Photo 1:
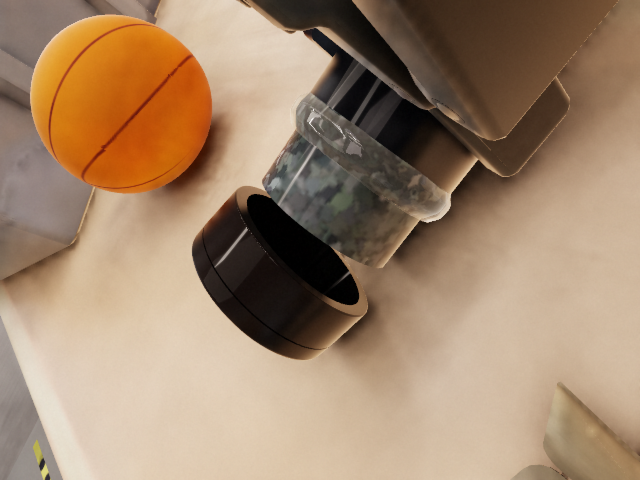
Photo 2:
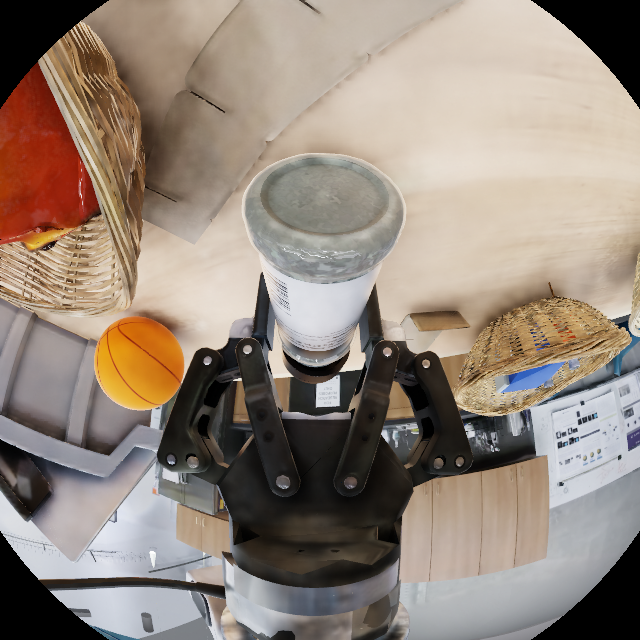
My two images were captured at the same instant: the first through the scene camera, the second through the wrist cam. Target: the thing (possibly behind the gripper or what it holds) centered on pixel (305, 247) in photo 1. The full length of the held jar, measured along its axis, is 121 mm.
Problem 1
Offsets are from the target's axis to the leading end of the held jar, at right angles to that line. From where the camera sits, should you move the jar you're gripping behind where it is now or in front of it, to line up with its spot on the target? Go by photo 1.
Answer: In front
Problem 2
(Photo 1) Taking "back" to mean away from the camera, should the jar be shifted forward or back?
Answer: forward
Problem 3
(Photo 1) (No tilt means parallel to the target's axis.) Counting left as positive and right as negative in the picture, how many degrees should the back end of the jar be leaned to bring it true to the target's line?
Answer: -9°
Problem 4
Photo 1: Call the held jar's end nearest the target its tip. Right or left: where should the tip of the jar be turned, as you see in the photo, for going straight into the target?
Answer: left
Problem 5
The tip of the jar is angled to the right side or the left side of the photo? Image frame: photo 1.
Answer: It is angled to the right side.
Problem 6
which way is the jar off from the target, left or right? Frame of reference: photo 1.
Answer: left
